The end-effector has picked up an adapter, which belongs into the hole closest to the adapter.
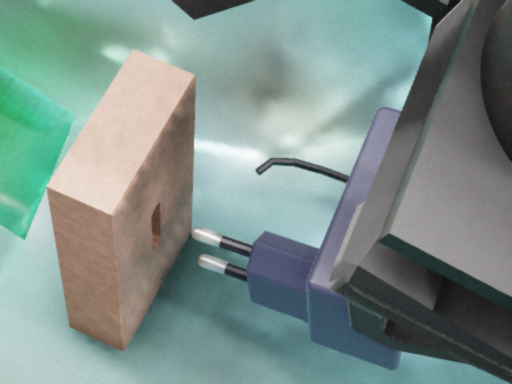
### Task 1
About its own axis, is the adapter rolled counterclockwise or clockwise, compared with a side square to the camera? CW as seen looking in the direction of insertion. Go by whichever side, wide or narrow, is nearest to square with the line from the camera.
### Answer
Clockwise
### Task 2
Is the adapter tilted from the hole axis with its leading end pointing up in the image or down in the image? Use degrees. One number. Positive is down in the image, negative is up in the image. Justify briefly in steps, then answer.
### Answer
Leading end at (195, 245)
30 mm back along its center line: (292, 278)
If it were straight, that would be at (290, 287)
The difference has a component of 8.3 px up in the image
At about 3.55 px/mm, that's 8.3 / 3.55 = 2.3 mm
Its rear end leans asin(2.3 / 30) = 4° that way, so its leading end points down in the image
So: 4
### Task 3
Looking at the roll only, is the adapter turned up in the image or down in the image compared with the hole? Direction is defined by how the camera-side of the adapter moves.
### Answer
Down
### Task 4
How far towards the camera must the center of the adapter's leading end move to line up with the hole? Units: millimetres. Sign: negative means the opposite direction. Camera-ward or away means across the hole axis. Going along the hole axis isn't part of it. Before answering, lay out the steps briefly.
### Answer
Leading end at (195, 245), hole at (156, 227)
Gap along the axis ≈ 11.5 mm
Pushed straight in, it lands at (159, 229)
Its miss has a component of 3.5 px away from the camera
Scale that way ≈ 0.76 px/mm
Offset = 3.5 / 0.76 = 4.6 mm
So: 4.6
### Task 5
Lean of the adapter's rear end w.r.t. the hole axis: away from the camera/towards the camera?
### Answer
Towards
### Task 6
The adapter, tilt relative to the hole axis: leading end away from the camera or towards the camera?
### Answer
Away
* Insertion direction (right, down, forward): [-0.91, -0.39, 0.16]
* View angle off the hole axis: 77°
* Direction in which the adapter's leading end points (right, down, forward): [-0.93, -0.31, 0.21]
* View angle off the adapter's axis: 76°
